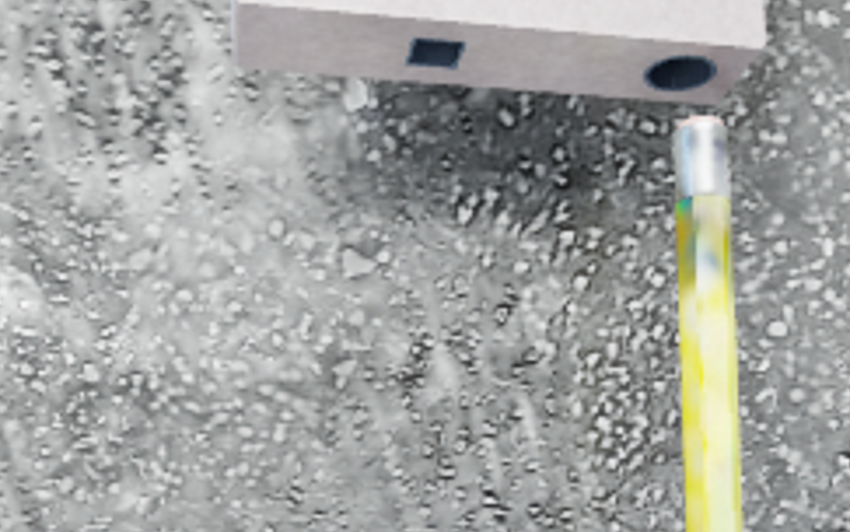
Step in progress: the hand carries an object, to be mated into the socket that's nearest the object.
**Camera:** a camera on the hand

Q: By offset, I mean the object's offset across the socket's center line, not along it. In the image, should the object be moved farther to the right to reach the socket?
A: No

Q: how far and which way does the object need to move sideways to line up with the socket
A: 2.1 mm left

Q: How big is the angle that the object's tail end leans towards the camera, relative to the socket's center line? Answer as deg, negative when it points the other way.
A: -1

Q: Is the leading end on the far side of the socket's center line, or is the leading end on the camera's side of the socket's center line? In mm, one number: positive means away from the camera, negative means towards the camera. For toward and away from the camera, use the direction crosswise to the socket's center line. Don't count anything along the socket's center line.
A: +2.0

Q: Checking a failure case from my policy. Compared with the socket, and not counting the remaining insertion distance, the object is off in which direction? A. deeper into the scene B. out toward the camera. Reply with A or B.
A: A

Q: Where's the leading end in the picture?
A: [697, 123]

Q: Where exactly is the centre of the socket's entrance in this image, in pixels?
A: [679, 73]

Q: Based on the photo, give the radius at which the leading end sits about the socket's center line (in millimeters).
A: 2.9 mm
